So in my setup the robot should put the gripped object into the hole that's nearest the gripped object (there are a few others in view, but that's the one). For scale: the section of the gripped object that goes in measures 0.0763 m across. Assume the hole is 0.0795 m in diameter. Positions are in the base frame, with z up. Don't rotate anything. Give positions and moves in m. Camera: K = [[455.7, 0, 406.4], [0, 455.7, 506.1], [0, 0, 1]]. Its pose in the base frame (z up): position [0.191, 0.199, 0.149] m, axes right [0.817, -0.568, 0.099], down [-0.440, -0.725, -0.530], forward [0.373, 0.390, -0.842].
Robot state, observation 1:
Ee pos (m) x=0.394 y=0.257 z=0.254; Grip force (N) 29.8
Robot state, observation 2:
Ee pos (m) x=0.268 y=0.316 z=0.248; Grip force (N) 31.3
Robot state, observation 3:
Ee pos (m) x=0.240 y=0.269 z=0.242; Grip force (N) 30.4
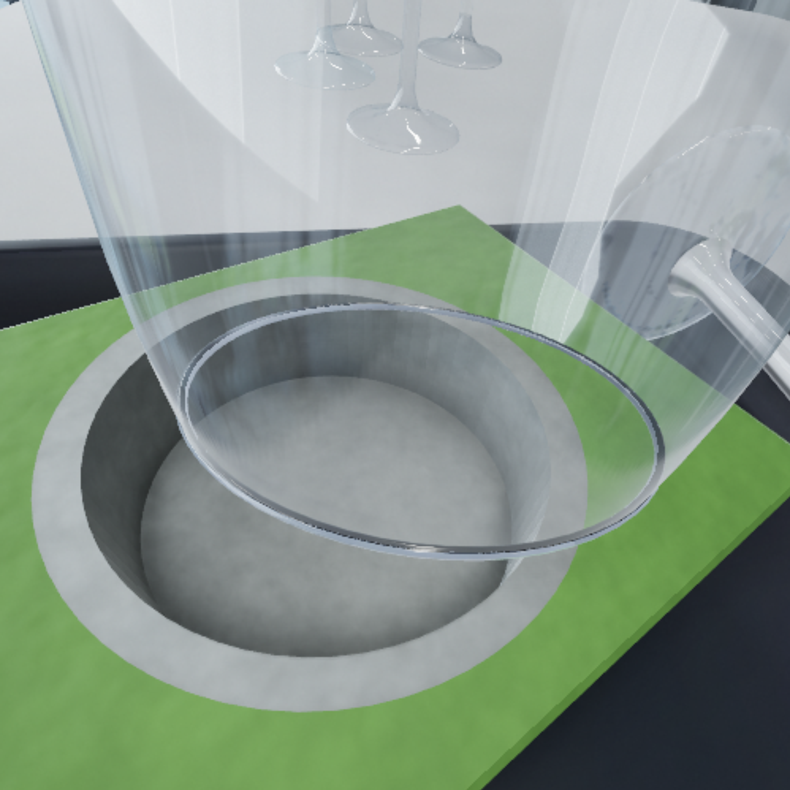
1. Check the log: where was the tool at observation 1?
x=0.394 y=0.257 z=0.254
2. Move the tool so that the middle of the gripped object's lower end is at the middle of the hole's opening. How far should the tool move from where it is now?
x=-0.012 y=0.010 z=-0.012
